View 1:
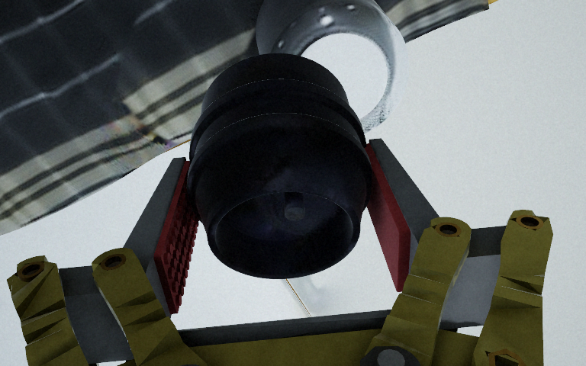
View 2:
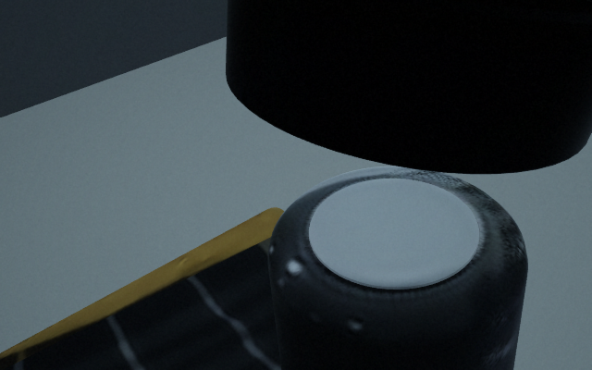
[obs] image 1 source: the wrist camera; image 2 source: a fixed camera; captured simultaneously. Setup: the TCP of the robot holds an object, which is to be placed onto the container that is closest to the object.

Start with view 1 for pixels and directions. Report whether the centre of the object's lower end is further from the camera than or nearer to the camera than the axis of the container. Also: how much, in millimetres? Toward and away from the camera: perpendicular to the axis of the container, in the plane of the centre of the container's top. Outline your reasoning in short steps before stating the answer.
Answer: View 1: leading end at (275, 117), container at (340, 80)
View 2: leading end at (399, 87), container at (389, 225)
Let g be the gap along the axis, d the offset away from view 1's camera, and s the offset to the right in view 1
s ≈ -32.2 mm
In view 1 it looks 4.2 mm out along the axis: 0.39 g + 0.91 d + 0.15 s = 4.2
In view 2 it looks 23.7 mm out along the axis: 0.76 g + 0.32 d + 0.56 s = 23.7
Solving: g = 61.9 mm, d = -16.6 mm
Answer: 16.6 mm nearer
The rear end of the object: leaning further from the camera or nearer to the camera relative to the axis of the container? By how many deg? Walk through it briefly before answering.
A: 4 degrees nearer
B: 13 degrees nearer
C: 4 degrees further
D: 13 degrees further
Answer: If it were straight, the object would be seen about 26° from end-on
It's seen about 39° from end-on
Its rear end leans 39 - 26 = 13° further from the camera, so its leading end points nearer to the camera
Answer: D
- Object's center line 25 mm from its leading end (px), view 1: (279, 160)
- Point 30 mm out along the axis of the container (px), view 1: (348, 104)
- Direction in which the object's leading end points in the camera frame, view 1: [-0.07, -0.73, 0.68]
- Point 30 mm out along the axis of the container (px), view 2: (388, 140)
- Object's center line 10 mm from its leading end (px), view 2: (412, 28)
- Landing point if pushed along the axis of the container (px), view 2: (399, 321)
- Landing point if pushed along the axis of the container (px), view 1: (273, 65)
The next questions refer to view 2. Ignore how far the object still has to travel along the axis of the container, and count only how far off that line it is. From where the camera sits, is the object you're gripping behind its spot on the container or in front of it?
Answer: In front
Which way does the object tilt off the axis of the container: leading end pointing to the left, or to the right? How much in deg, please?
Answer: 12 degrees left
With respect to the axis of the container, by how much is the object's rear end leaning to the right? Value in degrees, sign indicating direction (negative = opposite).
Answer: 12
